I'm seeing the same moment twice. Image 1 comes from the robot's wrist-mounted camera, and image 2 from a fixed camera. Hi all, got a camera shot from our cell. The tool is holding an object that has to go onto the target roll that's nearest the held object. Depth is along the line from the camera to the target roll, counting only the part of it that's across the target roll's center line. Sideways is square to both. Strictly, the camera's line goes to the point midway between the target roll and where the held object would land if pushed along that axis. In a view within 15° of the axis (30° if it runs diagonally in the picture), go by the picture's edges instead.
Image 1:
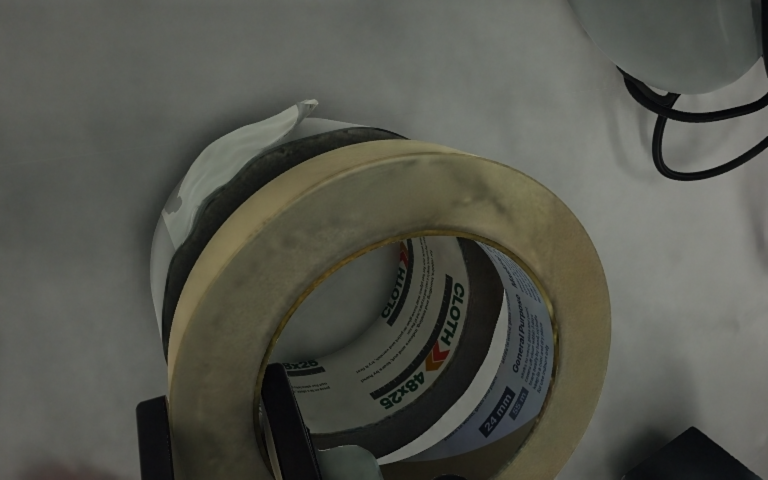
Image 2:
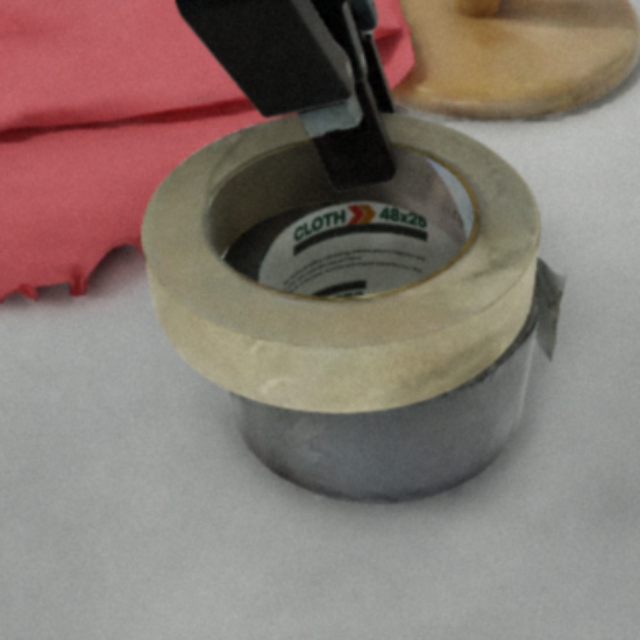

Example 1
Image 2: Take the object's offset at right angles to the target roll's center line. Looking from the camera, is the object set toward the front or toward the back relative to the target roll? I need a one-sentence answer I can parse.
It is set toward the front.
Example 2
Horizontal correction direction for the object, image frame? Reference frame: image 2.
right
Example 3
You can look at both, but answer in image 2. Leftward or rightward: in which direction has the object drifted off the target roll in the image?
Leftward
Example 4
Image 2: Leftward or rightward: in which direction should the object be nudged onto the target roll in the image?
Rightward
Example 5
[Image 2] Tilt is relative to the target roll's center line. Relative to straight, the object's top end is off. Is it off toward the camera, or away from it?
away
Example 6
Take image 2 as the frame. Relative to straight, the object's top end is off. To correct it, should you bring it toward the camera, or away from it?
toward
